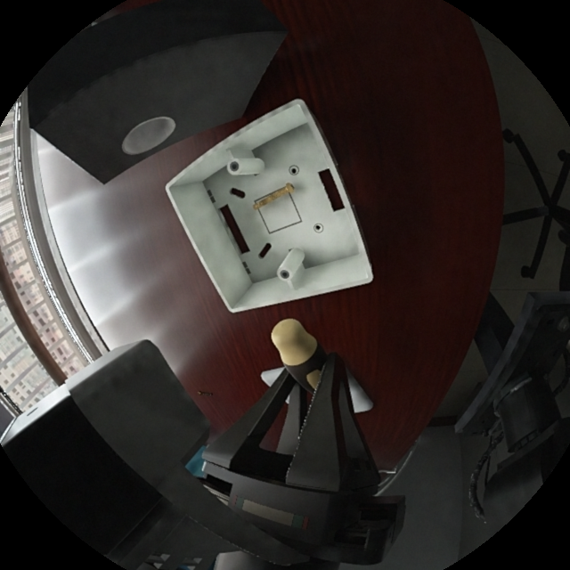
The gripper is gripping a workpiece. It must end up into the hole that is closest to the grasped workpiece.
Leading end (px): [281, 325]
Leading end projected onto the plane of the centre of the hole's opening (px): [171, 123]
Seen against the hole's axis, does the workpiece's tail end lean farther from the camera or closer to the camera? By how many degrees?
3 deg farther
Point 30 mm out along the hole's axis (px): [172, 186]
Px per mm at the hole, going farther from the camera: 1.0
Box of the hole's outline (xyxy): [124, 118, 173, 153]
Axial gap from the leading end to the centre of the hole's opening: 113.2 mm
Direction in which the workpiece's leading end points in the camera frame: [-0.48, -0.79, -0.38]
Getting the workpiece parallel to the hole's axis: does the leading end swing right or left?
Right
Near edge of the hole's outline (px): [141, 124]
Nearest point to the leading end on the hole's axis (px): [260, 337]
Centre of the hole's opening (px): [148, 136]
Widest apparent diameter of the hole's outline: 54 px
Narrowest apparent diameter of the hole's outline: 25 px
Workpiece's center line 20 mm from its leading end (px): [299, 350]
